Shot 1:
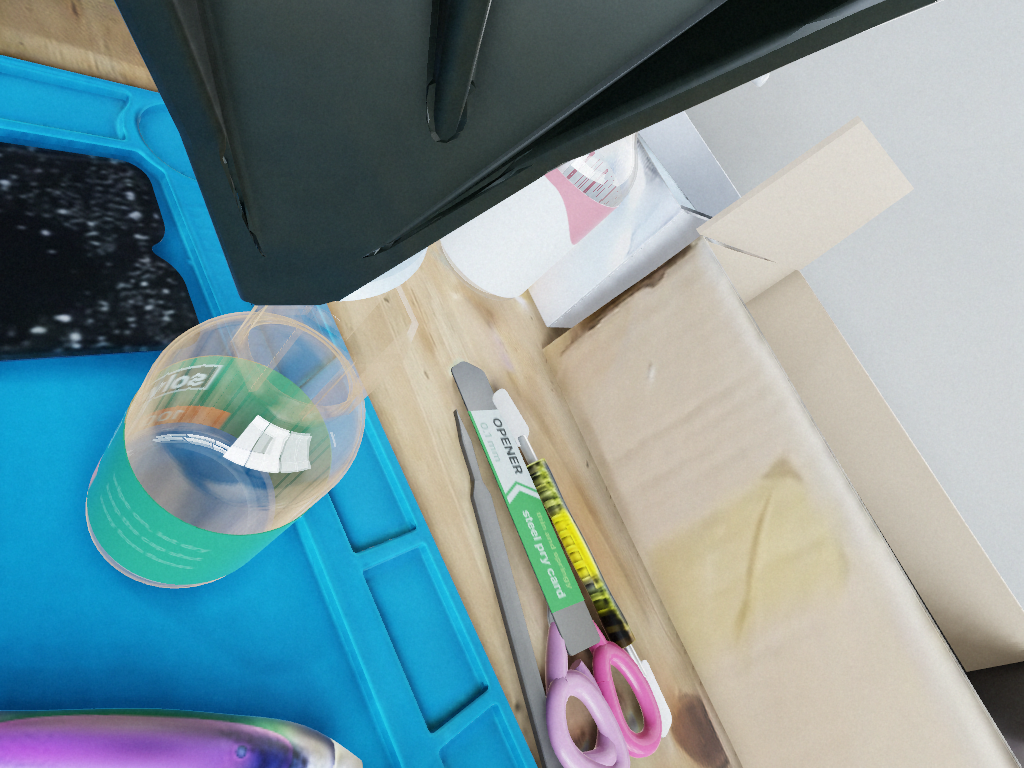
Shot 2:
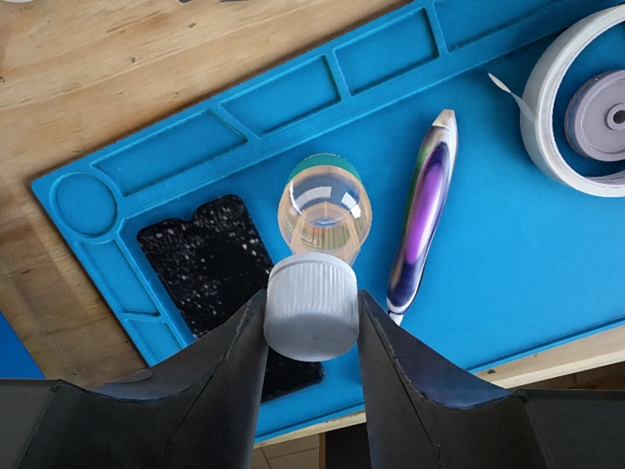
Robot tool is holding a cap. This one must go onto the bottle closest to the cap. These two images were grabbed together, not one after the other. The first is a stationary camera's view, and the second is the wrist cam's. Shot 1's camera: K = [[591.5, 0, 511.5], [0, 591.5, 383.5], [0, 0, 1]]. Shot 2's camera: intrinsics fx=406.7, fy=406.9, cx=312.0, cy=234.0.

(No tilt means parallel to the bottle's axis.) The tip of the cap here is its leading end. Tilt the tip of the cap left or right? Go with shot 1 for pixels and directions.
Left
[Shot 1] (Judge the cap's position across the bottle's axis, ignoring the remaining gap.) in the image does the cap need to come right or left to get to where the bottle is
right
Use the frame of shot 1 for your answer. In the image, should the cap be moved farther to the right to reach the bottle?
Yes
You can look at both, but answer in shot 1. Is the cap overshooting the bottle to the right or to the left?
left
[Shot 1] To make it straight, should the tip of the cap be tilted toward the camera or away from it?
The tip should be tilted 10.8° toward the camera.
